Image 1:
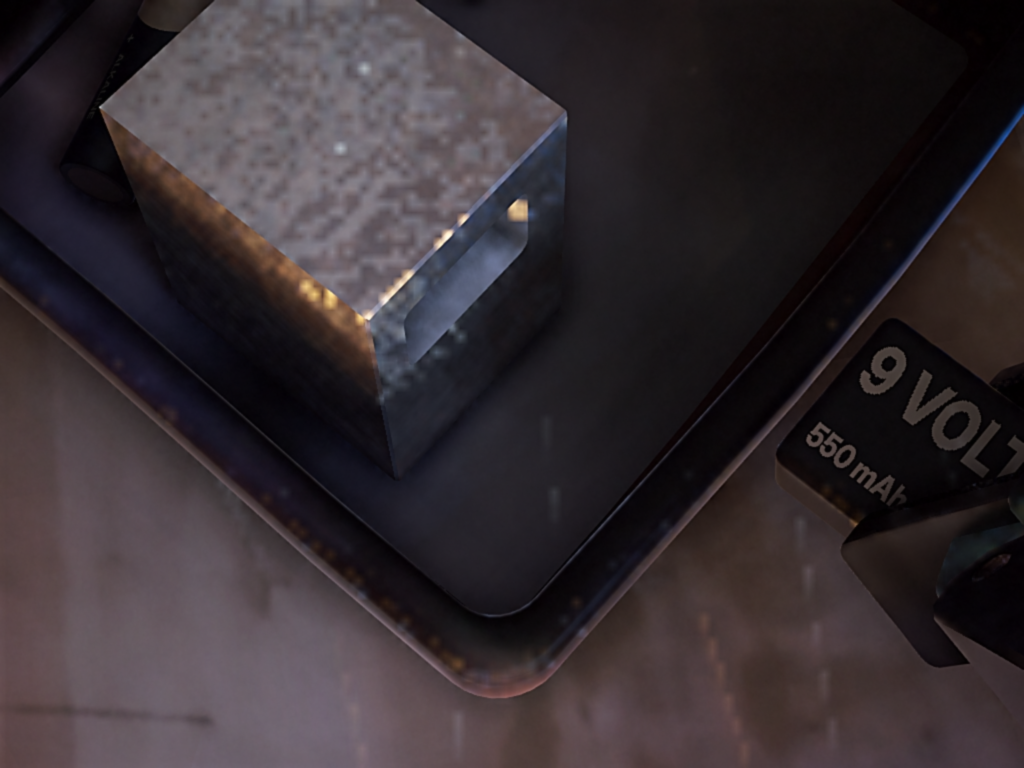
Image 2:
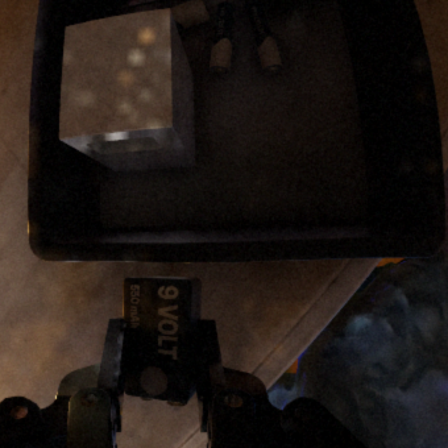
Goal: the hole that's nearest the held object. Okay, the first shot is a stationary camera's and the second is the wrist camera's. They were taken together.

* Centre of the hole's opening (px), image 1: (467, 280)
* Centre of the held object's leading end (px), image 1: (828, 397)
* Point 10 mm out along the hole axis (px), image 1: (519, 320)
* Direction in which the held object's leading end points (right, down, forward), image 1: [-0.75, -0.60, 0.28]
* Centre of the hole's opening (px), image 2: (124, 146)
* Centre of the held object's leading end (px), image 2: (162, 277)
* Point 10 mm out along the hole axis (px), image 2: (124, 169)
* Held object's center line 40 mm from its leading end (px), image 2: (161, 381)
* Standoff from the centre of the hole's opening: 52.5 mm
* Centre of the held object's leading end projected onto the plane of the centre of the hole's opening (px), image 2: (161, 137)
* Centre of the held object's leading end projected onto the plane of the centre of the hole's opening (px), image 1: (540, 181)
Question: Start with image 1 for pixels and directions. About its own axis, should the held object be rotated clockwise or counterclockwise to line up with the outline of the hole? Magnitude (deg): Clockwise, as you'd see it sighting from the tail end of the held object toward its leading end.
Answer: Clockwise, 9.1°
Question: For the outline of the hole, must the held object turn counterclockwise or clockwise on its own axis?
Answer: Clockwise
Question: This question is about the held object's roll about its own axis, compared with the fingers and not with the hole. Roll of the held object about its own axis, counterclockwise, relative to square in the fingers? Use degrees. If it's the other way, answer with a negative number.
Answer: 21.2
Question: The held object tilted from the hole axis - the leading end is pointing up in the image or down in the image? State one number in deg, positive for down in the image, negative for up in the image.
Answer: -0.5
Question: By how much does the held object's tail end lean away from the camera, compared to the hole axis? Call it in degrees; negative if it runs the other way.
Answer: -1.4
